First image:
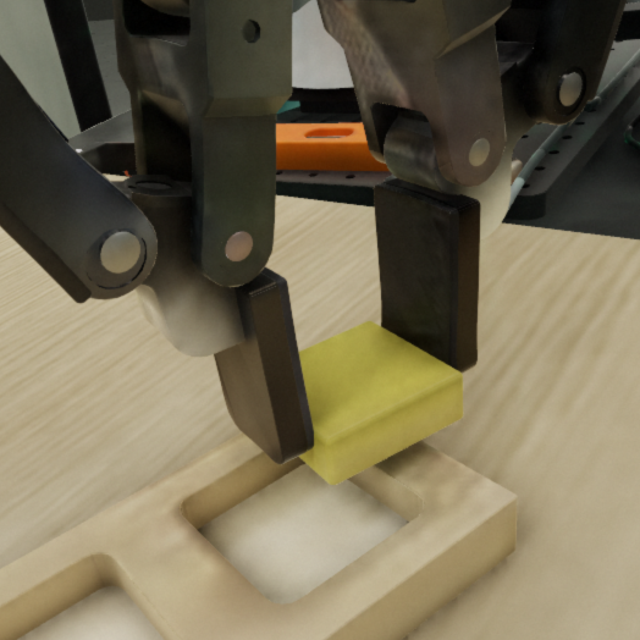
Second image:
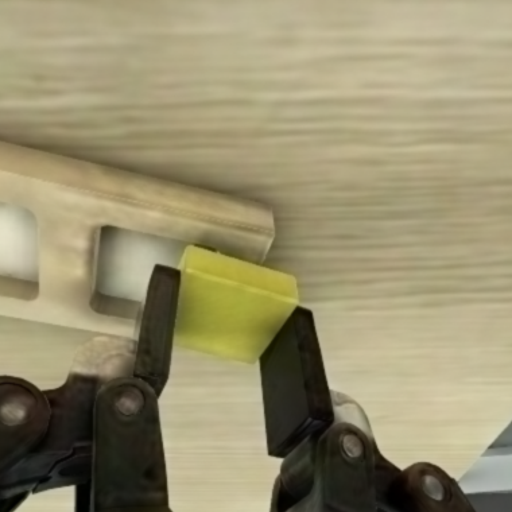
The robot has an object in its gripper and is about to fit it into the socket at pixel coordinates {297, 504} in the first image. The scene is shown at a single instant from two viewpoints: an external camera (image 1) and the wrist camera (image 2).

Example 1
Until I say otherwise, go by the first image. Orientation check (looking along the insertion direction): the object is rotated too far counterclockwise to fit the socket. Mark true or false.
False
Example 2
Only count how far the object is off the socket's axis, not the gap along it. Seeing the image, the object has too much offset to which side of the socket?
The right
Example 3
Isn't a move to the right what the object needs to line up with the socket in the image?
No
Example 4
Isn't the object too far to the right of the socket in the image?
Yes
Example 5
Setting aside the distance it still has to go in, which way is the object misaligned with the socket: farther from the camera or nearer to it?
Farther
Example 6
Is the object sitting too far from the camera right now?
Yes
